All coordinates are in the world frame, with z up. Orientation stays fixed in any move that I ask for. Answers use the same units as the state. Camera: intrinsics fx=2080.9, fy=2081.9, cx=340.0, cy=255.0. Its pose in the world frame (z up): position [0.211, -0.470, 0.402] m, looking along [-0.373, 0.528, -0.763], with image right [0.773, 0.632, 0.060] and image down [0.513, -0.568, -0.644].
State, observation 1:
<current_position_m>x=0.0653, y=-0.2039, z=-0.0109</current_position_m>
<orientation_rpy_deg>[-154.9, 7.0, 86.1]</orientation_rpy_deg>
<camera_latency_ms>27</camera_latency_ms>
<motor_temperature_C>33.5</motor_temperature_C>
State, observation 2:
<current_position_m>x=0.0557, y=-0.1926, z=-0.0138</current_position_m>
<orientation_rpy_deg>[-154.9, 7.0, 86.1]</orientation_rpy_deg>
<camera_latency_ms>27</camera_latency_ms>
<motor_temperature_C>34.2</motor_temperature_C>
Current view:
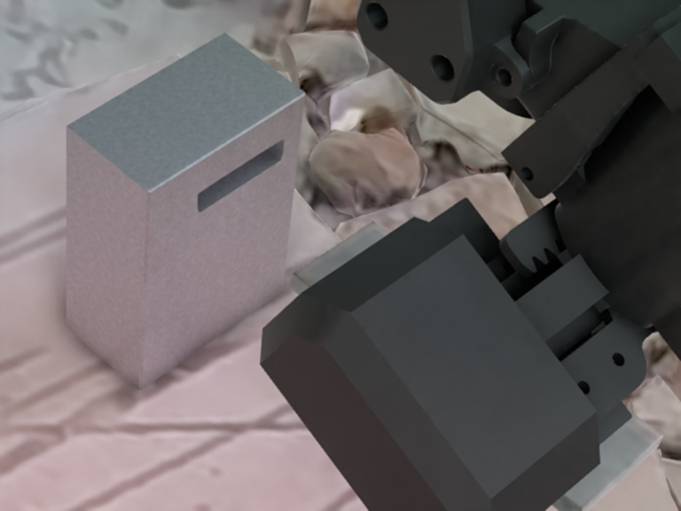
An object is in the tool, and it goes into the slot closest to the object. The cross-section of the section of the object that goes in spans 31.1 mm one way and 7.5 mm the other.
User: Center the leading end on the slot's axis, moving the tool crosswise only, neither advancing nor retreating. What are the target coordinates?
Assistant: x=0.0557, y=-0.1928, z=-0.0105
